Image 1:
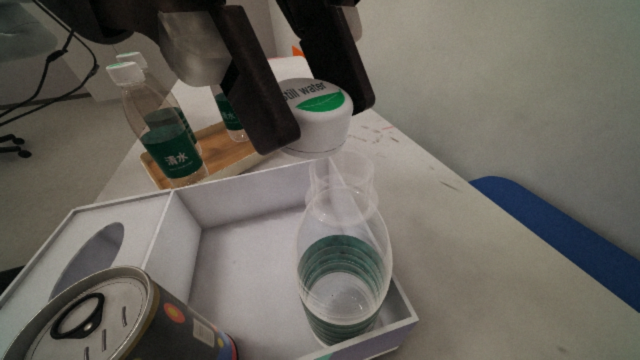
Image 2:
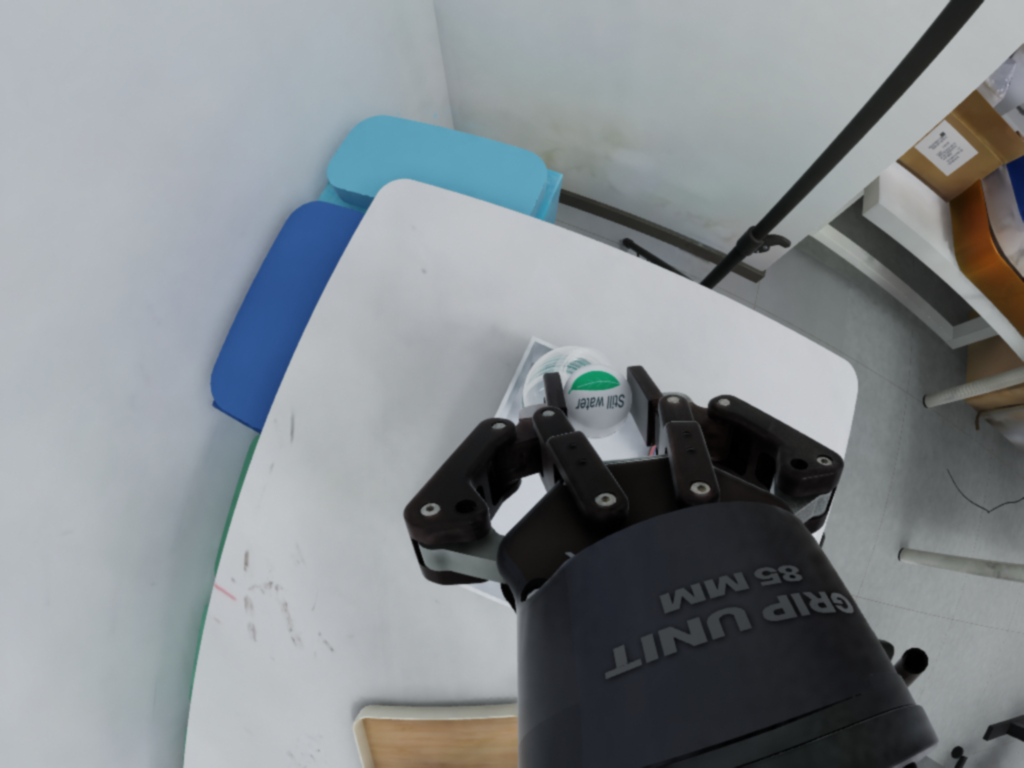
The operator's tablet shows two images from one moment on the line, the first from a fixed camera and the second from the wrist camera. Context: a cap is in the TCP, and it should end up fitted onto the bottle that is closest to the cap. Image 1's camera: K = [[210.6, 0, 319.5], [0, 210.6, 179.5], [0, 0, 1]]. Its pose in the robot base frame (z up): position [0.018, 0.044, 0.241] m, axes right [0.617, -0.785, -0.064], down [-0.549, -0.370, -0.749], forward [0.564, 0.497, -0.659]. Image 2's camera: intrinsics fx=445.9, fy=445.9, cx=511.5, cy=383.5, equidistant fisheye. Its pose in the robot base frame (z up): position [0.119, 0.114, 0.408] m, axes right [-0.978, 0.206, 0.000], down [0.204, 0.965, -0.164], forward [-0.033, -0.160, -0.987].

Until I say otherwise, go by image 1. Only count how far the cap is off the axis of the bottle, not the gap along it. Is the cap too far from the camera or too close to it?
Too far from the camera, by 13.4 mm.
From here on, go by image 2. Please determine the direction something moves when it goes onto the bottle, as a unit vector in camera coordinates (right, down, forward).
[0.00, 0.16, 0.99]
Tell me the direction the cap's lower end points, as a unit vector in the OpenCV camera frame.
[0.08, 0.37, 0.93]
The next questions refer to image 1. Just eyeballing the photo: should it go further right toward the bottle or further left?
It should go further right.
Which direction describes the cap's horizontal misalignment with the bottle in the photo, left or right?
Left
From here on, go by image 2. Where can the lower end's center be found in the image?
(594, 406)
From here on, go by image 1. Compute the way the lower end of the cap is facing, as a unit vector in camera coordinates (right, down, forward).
[-0.13, 0.67, 0.73]
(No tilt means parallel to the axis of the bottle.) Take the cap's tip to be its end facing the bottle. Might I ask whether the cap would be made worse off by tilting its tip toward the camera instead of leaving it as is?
No
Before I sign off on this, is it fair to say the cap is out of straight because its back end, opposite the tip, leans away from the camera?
No
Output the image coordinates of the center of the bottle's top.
(341, 166)
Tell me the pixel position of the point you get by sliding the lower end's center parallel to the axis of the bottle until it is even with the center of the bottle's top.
(309, 149)
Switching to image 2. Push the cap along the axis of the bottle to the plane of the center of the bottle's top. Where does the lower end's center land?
(591, 408)
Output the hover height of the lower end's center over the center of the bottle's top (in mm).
8.2
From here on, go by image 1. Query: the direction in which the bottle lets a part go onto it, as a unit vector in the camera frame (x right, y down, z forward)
[0.06, 0.75, 0.66]
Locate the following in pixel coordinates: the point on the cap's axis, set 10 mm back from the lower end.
(309, 110)
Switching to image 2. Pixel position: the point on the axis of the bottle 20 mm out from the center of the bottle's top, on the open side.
(594, 363)
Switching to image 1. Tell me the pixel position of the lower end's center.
(307, 132)
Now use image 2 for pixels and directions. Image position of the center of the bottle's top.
(587, 371)
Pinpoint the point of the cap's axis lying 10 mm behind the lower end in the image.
(596, 399)
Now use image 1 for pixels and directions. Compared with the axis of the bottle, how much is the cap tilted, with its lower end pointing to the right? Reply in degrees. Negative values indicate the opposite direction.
-11.2
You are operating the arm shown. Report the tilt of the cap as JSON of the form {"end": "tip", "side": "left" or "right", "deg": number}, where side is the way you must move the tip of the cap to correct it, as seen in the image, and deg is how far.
{"end": "tip", "side": "right", "deg": 11.2}
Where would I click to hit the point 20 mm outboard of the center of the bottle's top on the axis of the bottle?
(341, 118)
